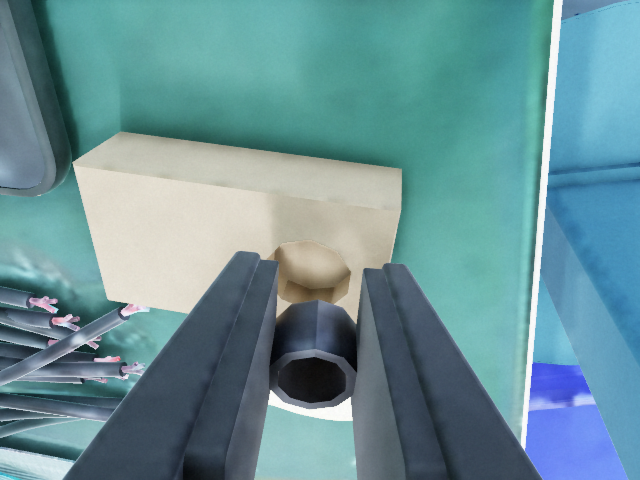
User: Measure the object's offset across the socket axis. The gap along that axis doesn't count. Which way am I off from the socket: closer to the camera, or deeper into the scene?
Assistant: Deeper into the scene.
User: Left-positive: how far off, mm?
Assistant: -4 mm
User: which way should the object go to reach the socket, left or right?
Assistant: left
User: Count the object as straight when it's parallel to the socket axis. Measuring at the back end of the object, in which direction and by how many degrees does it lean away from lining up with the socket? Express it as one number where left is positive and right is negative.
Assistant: -7.3°
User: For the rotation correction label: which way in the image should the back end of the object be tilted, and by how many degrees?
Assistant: Left, 7.3°
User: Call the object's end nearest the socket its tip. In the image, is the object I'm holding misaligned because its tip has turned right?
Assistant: No
